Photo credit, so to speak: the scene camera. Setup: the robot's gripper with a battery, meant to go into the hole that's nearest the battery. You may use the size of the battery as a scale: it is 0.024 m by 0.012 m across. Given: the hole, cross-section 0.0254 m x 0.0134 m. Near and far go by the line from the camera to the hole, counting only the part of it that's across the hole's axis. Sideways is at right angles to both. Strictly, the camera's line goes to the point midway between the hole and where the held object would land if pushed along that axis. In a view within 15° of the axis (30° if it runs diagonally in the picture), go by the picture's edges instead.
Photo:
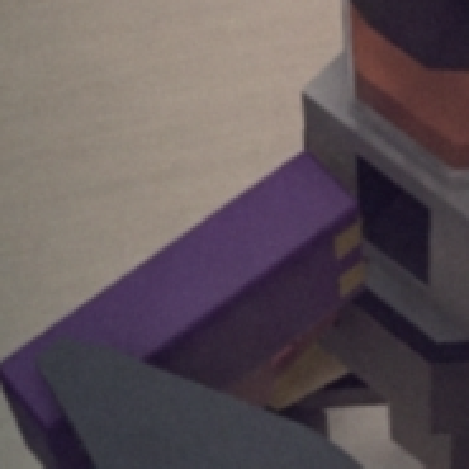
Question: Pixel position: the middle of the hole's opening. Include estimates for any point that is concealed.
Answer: x=393, y=223
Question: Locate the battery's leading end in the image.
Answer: x=339, y=218
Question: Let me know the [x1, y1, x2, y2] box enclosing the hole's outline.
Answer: [353, 149, 430, 292]
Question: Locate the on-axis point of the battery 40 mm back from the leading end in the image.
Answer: x=93, y=395
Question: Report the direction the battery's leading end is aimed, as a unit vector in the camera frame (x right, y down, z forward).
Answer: [0.74, -0.54, 0.40]
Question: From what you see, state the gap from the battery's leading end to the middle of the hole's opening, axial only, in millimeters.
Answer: 5 mm
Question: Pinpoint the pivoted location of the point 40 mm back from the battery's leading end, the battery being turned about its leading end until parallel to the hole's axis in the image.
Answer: x=127, y=431
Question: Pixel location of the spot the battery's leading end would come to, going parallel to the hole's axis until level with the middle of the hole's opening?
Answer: x=362, y=194
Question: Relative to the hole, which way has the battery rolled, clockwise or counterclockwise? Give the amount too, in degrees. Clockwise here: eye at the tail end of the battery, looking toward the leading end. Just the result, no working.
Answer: Counterclockwise, 2 deg
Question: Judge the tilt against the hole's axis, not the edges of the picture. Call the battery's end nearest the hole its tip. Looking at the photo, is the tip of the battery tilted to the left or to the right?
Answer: To the right.
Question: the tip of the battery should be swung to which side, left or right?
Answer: left
